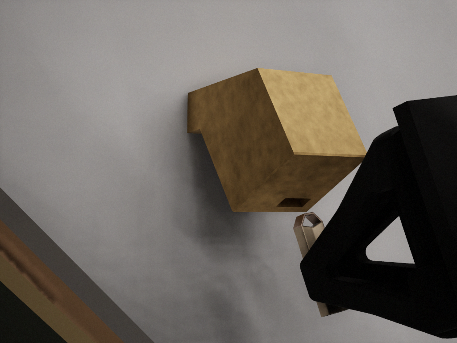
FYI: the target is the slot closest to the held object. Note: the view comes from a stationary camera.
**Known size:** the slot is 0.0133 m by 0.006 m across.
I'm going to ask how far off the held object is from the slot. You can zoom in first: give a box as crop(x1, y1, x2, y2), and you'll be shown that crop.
crop(230, 160, 330, 260)
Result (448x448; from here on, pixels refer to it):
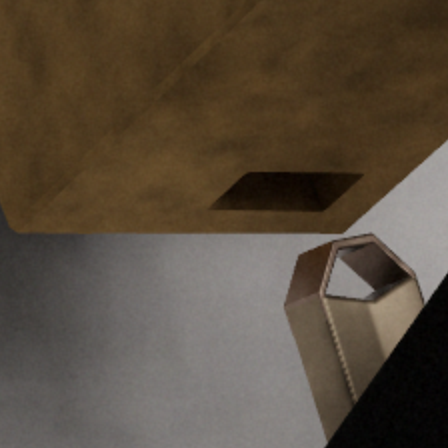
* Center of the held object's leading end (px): (335, 243)
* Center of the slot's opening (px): (286, 191)
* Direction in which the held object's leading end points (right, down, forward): [-0.29, -0.94, 0.15]
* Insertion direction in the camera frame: [-0.33, -0.84, 0.43]
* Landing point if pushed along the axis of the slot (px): (312, 189)

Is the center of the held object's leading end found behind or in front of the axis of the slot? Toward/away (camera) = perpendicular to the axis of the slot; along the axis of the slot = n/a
Behind

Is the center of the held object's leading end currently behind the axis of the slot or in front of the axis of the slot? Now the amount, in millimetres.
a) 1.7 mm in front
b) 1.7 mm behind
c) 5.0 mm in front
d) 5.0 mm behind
b

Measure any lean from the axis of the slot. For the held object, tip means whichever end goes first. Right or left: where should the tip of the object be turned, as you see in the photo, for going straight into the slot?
left

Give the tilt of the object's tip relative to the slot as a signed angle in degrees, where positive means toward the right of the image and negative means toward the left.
+5°

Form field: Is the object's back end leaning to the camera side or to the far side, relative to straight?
The back end leans 16° to the far side.

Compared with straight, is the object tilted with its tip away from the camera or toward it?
It's tilted with its tip toward the camera.
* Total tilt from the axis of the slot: 17°
